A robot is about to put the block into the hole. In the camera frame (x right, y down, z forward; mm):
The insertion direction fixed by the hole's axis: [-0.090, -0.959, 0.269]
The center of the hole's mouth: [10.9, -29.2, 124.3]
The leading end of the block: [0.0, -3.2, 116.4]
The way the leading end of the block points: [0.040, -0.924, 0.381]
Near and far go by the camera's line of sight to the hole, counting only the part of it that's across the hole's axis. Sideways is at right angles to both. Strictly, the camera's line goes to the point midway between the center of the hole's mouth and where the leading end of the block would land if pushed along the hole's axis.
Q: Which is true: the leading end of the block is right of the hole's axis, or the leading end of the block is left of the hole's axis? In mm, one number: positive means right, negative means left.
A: -13.2
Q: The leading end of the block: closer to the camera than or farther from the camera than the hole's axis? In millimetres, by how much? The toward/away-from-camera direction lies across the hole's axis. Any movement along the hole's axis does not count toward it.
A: Closer, 1.7 mm
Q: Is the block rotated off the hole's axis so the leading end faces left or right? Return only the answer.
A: Right
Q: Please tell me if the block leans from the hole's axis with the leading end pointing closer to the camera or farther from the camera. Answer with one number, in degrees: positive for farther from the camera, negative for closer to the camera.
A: +7.4
